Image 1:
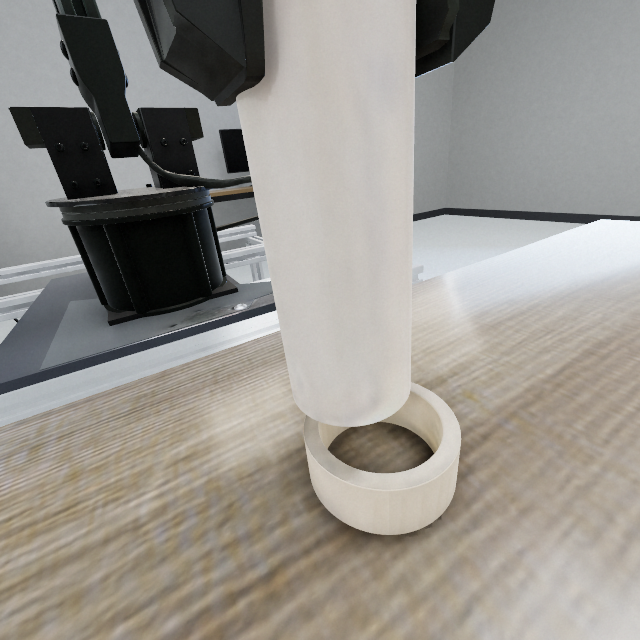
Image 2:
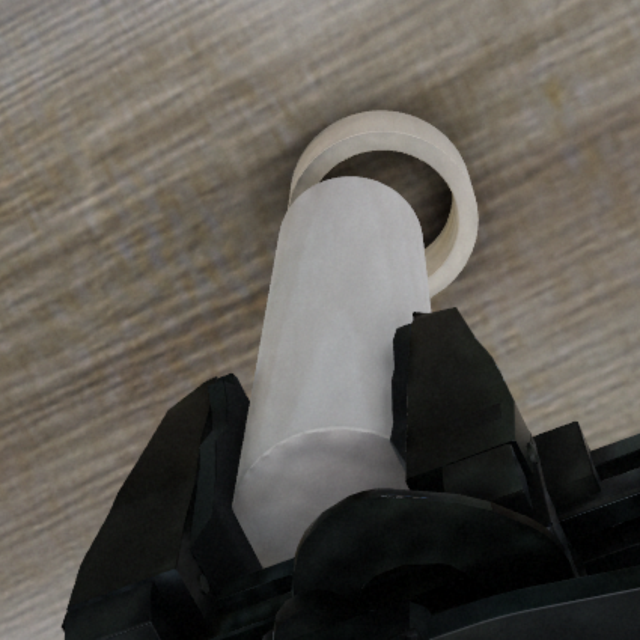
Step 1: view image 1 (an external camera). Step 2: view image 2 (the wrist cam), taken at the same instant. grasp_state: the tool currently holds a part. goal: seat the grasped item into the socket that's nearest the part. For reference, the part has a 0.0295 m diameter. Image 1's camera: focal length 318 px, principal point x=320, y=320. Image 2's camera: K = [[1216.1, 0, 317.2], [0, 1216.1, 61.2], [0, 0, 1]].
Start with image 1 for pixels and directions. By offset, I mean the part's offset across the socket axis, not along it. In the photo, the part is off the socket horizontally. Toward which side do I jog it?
The right side
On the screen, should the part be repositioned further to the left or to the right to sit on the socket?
It should be repositioned further to the right.
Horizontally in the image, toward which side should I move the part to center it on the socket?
The right.
